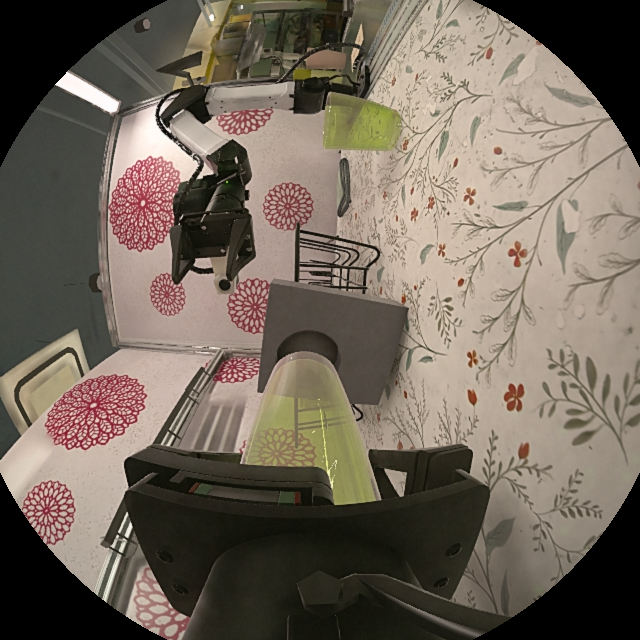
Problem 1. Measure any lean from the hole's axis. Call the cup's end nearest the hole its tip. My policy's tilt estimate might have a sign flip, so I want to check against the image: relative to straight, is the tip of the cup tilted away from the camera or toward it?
The tip is tilted toward the camera.

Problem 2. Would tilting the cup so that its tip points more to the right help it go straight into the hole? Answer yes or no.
no

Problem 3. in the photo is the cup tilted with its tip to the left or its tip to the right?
right

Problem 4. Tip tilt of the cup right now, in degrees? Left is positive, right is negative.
-1.8°

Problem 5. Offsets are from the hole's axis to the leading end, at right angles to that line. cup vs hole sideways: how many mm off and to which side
5.2 mm, left
